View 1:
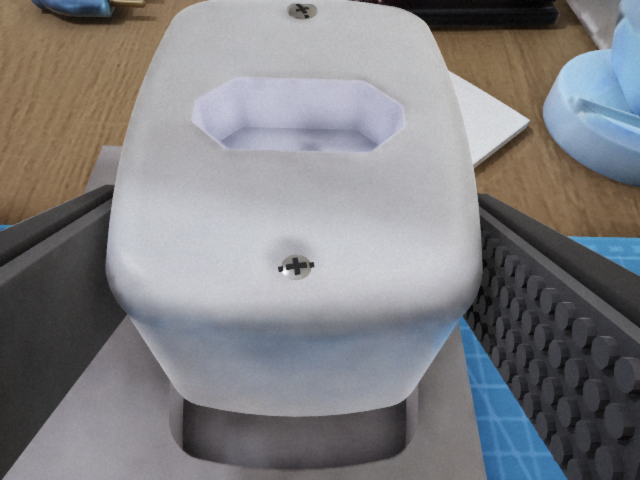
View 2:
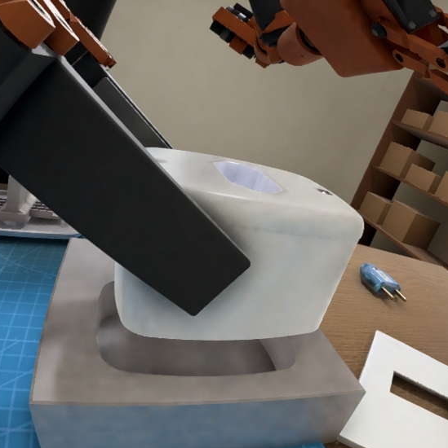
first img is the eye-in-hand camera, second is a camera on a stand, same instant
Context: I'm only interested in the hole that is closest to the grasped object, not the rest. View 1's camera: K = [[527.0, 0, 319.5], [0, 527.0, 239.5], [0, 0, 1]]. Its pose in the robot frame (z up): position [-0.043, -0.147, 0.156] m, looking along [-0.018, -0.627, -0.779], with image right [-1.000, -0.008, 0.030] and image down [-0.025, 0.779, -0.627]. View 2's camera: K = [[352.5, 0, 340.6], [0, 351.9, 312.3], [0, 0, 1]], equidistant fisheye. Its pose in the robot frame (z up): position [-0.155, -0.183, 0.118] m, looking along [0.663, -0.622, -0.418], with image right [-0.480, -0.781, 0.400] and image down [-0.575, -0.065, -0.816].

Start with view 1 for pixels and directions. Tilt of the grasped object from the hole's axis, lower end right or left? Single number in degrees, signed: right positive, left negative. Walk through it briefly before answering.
Lower end at (298, 258)
30 mm back along its center line: (299, 178)
If it were straight, that would be at (297, 171)
The difference has a component of 1.3 px right
At about 4.85 px/mm, that's 1.3 / 4.85 = 0.3 mm
Its rear end leans asin(0.3 / 30) = 1° that way, so its lower end points left
=> -1
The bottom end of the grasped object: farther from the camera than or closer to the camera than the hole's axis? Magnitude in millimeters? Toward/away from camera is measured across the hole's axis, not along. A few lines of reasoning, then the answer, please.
View 1: lower end at (298, 258), hole at (296, 308)
View 2: lower end at (215, 292), hole at (194, 322)
Let g be the gap along the axis, d the offset away from view 1's camera, and s the offset to the right in view 1
s ≈ 0.5 mm
In view 1 it looks 12.4 mm out along the axis: 0.52 g + 0.85 d = 12.4
In view 2 it looks 13.2 mm out along the axis: 0.83 g + 0.2 d - 0.53 s = 13.2
Solving: g = 14.9 mm, d = 5.5 mm
=> 5.5 mm farther
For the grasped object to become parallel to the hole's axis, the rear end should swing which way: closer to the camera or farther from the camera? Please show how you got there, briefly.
If it were straight, the grasped object would be seen about 37° from end-on
It's seen about 33° from end-on
Its rear end leans 37 - 33 = 4° closer to the camera, so its lower end points farther from the camera
=> Farther
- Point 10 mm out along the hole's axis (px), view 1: (296, 287)
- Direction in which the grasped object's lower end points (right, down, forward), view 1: [-0.04, 0.58, 0.82]
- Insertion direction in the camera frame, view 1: [-0.03, 0.63, 0.78]
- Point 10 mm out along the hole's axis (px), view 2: (199, 301)
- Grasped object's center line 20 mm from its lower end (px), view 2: (226, 246)
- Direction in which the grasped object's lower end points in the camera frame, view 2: [-0.36, 0.81, 0.46]
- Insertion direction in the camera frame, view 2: [-0.40, 0.82, 0.42]
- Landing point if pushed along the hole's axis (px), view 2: (207, 323)
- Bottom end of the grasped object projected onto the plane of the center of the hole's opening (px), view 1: (298, 291)
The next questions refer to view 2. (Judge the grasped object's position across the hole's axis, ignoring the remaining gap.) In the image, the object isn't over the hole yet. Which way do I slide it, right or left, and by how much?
Left, 5.2 mm
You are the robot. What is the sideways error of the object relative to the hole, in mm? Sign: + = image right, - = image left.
+5.2 mm
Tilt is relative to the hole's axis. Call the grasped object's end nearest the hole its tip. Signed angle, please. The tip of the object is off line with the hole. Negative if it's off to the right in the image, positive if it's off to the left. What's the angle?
-3°
